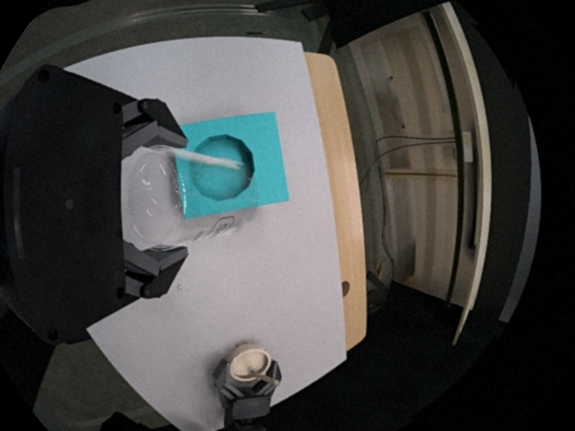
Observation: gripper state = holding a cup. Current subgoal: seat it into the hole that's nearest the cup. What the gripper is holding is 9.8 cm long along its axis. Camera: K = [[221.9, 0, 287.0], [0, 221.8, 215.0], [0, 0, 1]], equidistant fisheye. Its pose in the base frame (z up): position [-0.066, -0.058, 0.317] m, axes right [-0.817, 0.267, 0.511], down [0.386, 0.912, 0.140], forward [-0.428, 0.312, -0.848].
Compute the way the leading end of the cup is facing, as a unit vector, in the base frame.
[-0.68, 0.31, -0.66]

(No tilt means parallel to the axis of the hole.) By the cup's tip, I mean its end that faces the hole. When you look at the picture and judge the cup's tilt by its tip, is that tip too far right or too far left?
The tip is too far right.

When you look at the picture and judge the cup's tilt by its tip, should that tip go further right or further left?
The tip should go further left.

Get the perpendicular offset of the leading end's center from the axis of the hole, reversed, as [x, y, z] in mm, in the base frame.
[-6.5, -34.4, -4.9]

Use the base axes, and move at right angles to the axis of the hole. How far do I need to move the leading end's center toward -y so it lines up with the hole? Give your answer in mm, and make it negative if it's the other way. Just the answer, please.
34.4

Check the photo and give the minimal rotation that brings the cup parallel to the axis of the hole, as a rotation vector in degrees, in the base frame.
[-10, -29, -3]

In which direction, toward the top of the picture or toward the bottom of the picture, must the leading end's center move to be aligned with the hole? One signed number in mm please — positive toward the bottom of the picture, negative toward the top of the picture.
-34.8

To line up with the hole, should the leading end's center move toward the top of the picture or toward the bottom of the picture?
Up

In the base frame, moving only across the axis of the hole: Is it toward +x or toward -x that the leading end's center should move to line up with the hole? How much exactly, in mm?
-x, 6.5 mm

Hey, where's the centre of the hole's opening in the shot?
(221, 166)

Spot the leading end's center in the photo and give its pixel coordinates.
(225, 196)

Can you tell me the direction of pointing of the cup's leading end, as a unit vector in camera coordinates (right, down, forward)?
[0.30, -0.08, 0.95]

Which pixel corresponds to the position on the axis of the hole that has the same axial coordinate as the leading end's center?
(219, 162)

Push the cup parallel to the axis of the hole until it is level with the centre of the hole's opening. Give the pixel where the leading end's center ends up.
(226, 197)
